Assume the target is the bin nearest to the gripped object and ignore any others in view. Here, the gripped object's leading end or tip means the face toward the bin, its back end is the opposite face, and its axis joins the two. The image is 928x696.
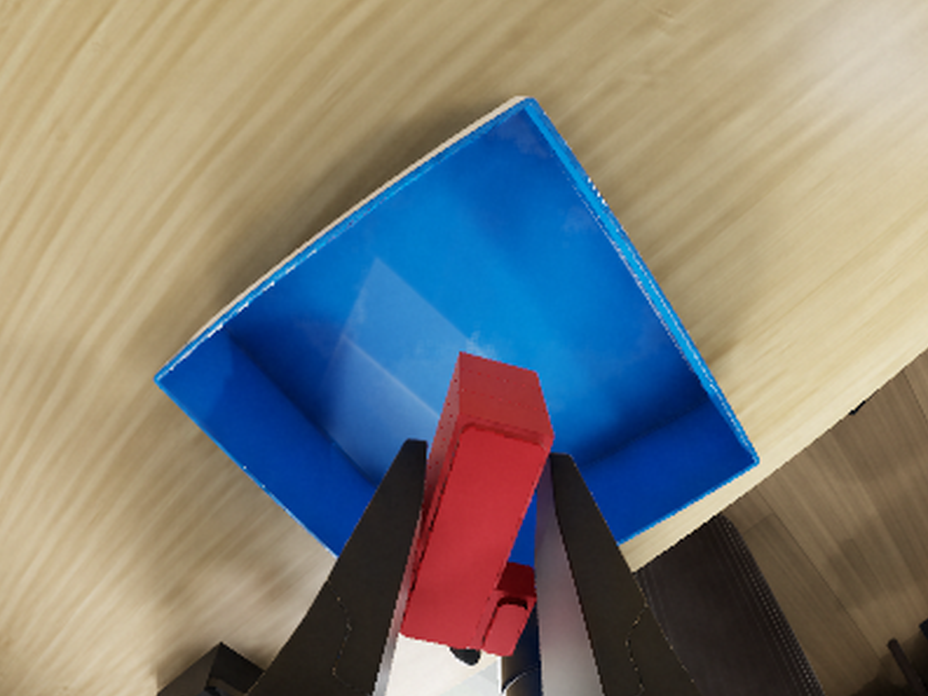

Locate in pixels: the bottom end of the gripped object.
(465, 464)
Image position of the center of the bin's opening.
(467, 421)
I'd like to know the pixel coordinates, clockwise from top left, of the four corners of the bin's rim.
(159, 380), (520, 89), (755, 461), (432, 642)
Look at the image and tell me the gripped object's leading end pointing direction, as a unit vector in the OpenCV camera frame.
[-0.01, -0.45, 0.89]
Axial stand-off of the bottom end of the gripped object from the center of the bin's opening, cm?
2.0 cm
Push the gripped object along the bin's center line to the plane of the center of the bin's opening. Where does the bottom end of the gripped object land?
(465, 419)
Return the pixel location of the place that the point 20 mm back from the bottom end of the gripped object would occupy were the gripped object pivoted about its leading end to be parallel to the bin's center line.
(465, 522)
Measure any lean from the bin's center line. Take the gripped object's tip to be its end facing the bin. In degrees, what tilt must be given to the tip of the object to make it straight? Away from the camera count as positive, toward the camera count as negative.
-3.2°
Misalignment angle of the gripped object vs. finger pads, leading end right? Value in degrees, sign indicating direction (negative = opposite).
0.8
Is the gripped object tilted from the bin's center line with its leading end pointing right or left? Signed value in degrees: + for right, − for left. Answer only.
-0.2
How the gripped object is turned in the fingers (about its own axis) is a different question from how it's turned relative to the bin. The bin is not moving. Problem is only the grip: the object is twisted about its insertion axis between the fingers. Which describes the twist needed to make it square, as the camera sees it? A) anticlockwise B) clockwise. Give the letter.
A
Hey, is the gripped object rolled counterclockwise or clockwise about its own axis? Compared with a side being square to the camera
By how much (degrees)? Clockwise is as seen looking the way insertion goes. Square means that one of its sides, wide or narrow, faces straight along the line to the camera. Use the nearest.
16.2 deg clockwise
